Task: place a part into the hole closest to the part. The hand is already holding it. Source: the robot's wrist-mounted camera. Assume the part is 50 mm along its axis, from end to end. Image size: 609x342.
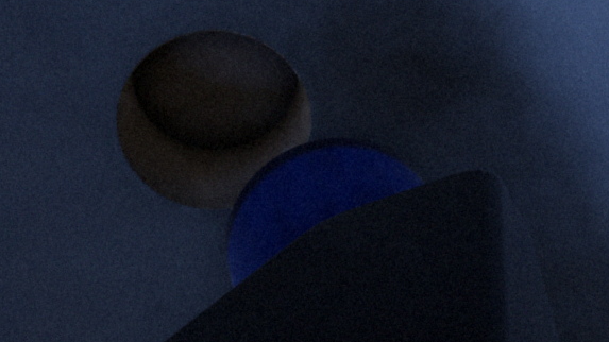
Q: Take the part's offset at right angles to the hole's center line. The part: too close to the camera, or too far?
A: Too far
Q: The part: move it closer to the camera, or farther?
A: Closer
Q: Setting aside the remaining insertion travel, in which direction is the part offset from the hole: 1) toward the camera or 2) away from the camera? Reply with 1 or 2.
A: 2
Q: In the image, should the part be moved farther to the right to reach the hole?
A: No
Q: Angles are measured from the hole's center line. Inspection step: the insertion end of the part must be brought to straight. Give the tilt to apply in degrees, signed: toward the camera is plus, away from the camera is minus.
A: 2°
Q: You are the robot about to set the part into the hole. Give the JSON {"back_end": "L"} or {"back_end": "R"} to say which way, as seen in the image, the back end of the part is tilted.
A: {"back_end": "R"}
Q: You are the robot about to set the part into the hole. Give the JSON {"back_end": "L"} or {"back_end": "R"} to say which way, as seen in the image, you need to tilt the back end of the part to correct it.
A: {"back_end": "L"}
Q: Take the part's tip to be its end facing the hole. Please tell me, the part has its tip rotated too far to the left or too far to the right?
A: Too far to the left.
